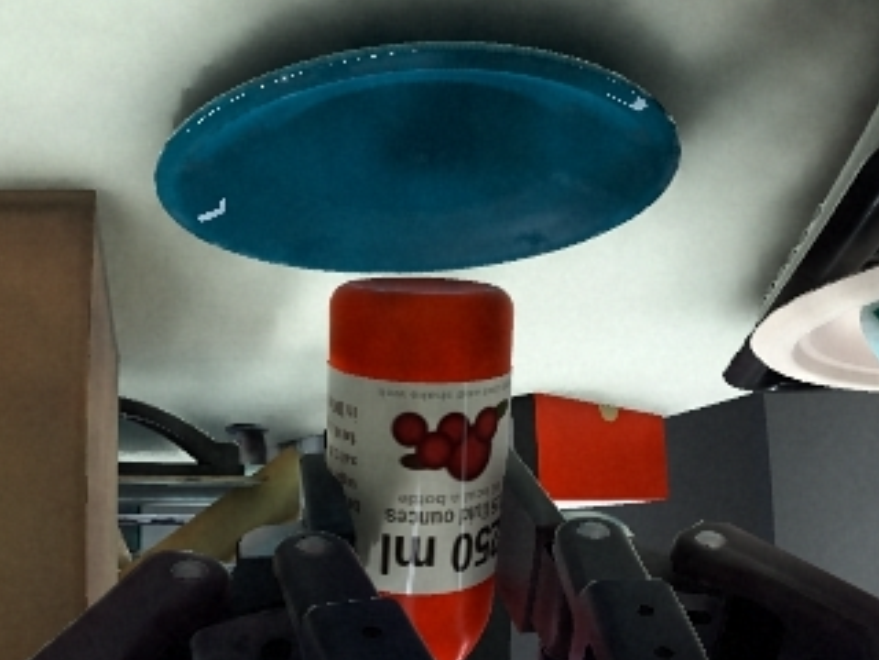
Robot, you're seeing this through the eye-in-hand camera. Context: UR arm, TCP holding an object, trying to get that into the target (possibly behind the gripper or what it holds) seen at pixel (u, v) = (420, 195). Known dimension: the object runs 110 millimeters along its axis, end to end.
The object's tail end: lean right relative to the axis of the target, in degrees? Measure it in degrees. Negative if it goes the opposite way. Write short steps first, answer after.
Leading end at (422, 283)
50 mm back along its center line: (412, 541)
If it were straight, that would be at (434, 565)
The difference has a component of 23.9 px left
At about 5.43 px/mm, that's 23.9 / 5.43 = 4.4 mm
Its tail end leans asin(4.4 / 50) = 5° that way, so its leading end points right
Final answer: -5
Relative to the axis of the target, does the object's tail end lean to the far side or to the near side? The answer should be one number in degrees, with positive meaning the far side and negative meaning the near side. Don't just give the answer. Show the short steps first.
If it were straight, the object would be seen about 73° from end-on
It's seen about 96° from end-on
Its tail end leans 96 - 73 = 23° to the far side, so its leading end points to the near side
Final answer: 23
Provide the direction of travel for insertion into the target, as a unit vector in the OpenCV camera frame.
[-0.01, -0.98, 0.19]
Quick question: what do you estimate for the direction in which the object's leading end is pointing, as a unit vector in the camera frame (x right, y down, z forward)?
[0.00, -0.98, -0.22]
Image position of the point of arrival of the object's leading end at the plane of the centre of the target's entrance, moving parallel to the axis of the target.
(415, 194)
